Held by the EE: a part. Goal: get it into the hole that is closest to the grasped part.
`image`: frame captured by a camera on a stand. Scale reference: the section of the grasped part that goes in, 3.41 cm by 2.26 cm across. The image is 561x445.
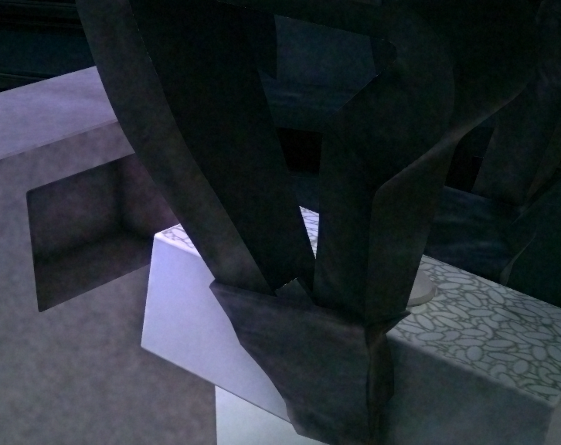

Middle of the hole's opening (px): x=108, y=223
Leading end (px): x=201, y=265
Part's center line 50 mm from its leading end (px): x=448, y=371
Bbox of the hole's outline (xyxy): [25, 139, 179, 313]
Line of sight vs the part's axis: 61°
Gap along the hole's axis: 11.6 mm
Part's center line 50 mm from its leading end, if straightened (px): x=429, y=358
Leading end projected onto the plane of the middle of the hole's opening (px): x=159, y=248
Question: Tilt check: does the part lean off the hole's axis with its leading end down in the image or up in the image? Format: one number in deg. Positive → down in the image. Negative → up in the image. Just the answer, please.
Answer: -1
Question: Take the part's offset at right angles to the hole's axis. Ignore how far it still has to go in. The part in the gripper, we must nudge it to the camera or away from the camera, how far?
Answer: To the camera, 15.5 mm.
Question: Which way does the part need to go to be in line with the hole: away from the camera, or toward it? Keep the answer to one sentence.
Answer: It needs to go toward the camera.
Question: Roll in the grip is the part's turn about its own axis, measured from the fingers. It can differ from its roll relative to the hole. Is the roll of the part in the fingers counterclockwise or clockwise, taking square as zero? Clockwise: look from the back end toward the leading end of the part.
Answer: Clockwise
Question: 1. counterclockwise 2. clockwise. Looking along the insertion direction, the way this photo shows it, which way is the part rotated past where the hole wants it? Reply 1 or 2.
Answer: 2
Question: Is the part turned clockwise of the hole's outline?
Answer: Yes.
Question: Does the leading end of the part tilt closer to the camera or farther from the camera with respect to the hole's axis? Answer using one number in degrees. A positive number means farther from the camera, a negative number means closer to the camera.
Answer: -11
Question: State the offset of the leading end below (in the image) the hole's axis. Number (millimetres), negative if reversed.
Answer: 0.8
